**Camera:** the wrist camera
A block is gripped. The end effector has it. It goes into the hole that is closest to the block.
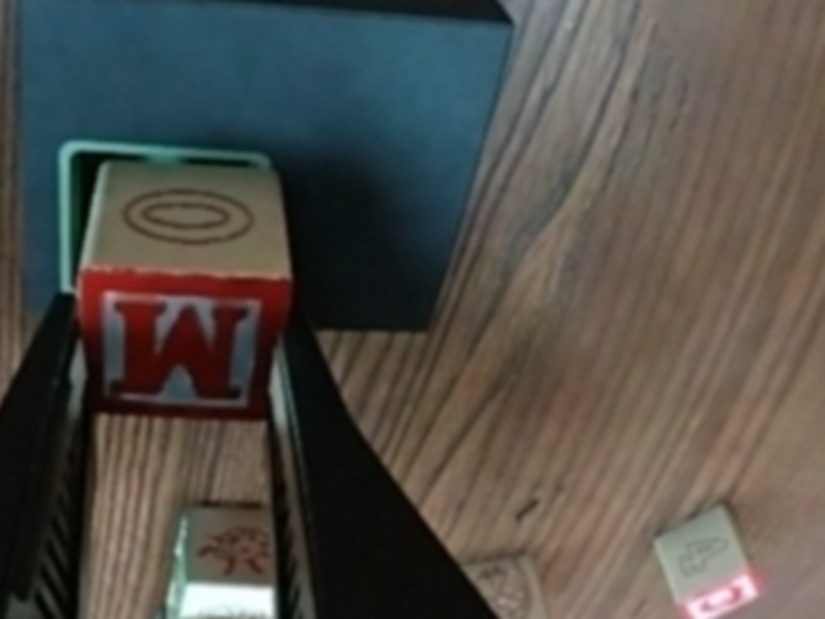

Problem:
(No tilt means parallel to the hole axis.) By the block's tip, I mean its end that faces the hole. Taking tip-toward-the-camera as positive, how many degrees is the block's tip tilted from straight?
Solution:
-2.8 degrees
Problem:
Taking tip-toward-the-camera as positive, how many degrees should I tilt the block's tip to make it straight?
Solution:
2.8 degrees
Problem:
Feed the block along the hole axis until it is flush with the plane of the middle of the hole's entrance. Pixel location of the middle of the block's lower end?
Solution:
(186, 231)
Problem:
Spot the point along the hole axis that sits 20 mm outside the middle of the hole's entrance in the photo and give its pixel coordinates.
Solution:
(156, 308)
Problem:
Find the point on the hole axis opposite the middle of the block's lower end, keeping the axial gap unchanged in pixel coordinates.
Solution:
(160, 235)
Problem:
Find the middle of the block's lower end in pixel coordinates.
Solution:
(186, 235)
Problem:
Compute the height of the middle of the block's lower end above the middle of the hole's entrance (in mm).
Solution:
1.2
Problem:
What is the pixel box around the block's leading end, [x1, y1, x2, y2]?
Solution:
[100, 157, 280, 304]
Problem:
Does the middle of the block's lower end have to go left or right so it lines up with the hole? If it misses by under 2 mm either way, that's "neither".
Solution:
Left
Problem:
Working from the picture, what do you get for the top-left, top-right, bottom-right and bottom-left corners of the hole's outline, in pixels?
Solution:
(69, 148), (262, 161), (242, 302), (69, 291)
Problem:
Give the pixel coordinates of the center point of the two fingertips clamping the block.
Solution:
(179, 320)
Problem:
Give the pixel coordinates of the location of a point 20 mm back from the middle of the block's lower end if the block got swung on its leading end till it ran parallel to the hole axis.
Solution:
(185, 314)
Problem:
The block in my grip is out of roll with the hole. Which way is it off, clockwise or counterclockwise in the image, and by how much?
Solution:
Counterclockwise, by 1.5°.
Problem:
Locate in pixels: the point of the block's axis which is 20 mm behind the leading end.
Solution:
(183, 309)
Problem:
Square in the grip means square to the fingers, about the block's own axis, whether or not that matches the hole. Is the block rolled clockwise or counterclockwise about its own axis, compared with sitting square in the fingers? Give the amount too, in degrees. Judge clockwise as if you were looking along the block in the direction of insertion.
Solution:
4.4° clockwise
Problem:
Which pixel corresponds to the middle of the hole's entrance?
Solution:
(160, 230)
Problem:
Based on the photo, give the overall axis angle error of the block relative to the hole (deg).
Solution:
3.0
